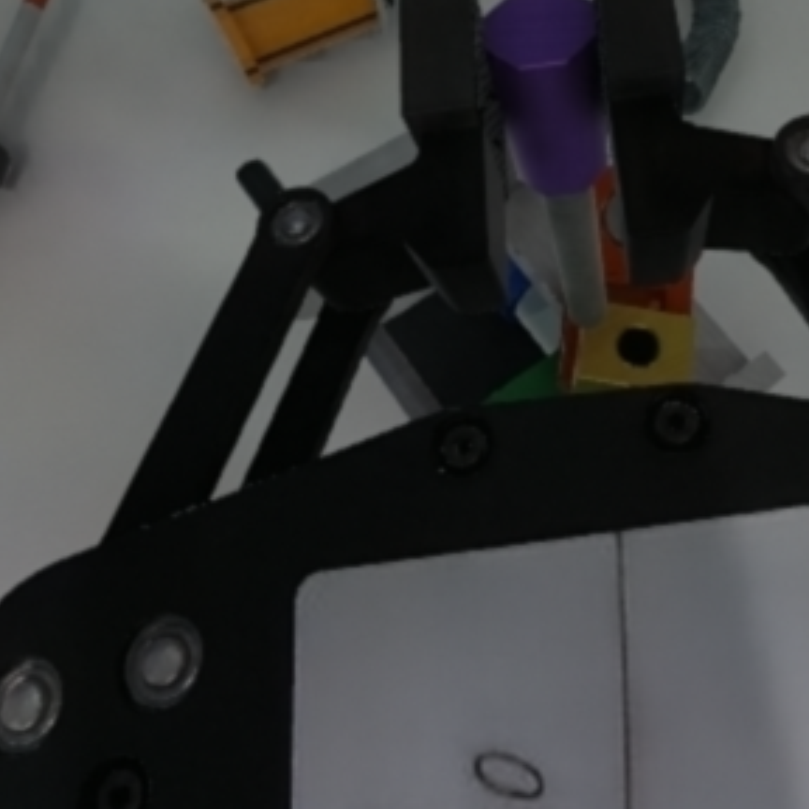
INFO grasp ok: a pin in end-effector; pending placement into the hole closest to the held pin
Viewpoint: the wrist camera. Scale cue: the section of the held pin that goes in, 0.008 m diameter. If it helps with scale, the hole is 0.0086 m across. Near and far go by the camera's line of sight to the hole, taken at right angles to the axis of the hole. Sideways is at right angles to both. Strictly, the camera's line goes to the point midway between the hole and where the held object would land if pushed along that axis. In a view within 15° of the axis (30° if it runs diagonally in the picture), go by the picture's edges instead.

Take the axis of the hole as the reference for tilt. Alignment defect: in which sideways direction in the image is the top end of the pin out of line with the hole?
Left
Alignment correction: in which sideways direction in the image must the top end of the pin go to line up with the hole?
Right
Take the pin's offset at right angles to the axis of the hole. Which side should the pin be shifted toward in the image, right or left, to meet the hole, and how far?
Right, 11.9 mm
